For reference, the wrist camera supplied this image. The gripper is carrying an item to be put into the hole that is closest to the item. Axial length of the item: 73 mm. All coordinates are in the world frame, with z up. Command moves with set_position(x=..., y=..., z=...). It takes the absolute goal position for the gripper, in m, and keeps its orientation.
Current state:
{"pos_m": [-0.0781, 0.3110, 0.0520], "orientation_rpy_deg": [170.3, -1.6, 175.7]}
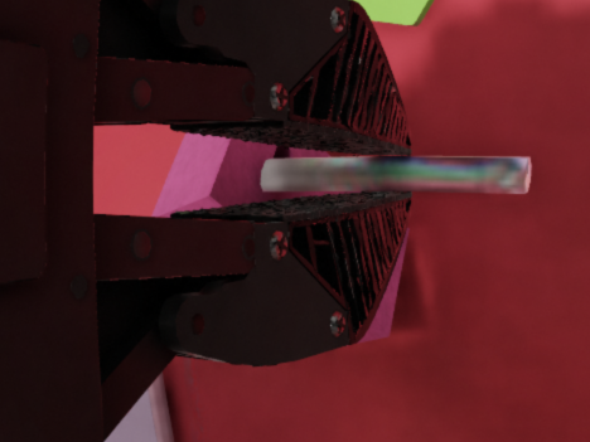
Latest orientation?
[170.3, -1.6, 175.7]
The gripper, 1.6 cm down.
set_position(x=-0.0781, y=0.3110, z=0.0360)
